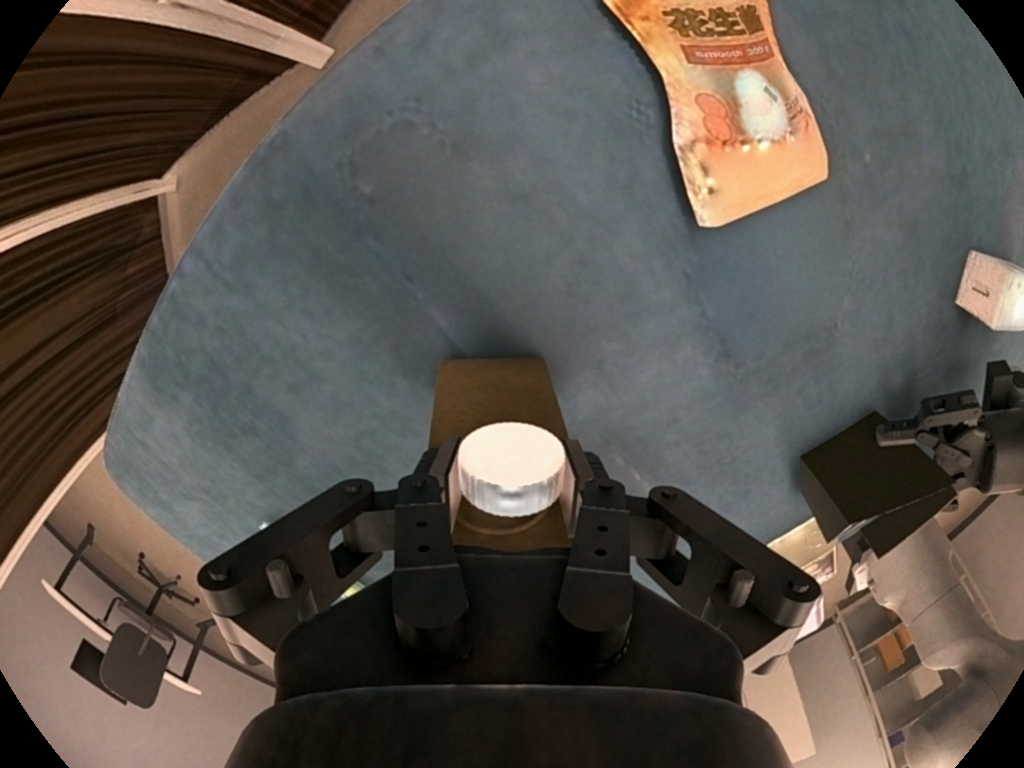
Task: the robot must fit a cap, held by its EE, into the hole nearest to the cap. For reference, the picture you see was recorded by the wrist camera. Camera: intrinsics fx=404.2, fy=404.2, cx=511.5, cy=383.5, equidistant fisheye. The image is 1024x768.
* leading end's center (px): [511, 480]
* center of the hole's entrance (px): [498, 491]
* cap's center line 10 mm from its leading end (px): [511, 459]
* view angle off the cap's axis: 49 deg
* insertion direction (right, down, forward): [-0.02, 0.84, 0.54]
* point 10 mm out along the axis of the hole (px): [498, 474]
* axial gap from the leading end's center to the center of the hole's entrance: 12 mm
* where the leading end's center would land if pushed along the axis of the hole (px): [510, 500]
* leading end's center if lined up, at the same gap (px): [498, 470]
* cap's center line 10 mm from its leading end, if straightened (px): [511, 460]
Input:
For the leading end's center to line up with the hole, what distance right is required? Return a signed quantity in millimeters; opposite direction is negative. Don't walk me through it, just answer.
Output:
-5
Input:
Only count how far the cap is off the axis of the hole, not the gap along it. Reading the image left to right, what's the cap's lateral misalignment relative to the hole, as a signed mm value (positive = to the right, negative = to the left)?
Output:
+5 mm
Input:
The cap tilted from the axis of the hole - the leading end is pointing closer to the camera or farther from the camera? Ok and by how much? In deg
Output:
5 deg closer
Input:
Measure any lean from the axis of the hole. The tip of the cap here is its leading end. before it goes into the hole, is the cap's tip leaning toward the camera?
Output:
yes
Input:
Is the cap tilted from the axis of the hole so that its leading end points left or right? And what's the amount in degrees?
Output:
0 deg
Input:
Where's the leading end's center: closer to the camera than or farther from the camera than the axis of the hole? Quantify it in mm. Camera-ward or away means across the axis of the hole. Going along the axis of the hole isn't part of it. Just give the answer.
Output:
5 mm closer
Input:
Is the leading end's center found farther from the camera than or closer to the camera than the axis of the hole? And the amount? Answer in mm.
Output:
5 mm closer
